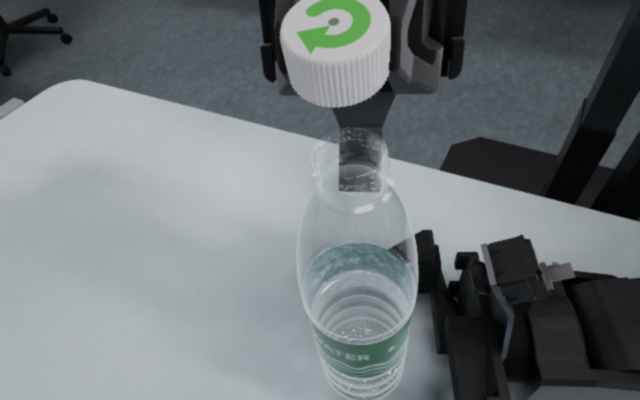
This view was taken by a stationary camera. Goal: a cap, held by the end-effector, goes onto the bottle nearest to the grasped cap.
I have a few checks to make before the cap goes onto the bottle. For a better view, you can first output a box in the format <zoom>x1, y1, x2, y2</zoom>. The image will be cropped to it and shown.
<zoom>200, 0, 470, 270</zoom>
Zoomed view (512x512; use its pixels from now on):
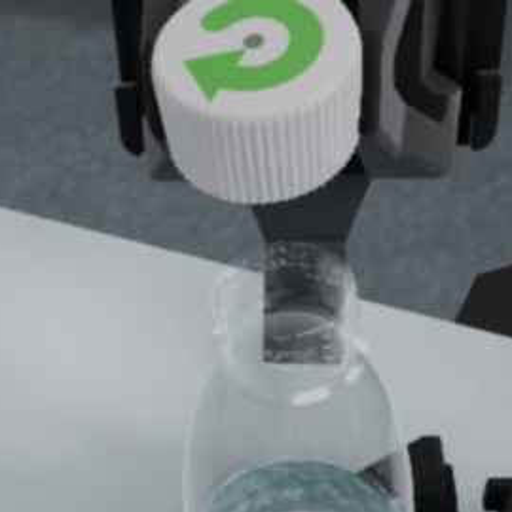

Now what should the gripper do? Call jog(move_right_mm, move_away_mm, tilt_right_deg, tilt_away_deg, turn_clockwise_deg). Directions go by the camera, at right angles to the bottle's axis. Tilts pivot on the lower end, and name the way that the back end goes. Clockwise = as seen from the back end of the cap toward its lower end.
jog(1.6, -4.9, 2, 12, 0)
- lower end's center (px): (263, 129)
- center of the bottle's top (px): (283, 287)
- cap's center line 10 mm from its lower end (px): (257, 80)
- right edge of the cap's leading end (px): (360, 118)
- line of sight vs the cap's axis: 46.1 deg
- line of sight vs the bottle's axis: 47.1 deg
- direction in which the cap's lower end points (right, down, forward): [0.13, 0.46, 0.88]
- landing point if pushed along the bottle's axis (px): (274, 270)
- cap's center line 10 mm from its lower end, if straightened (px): (259, 72)
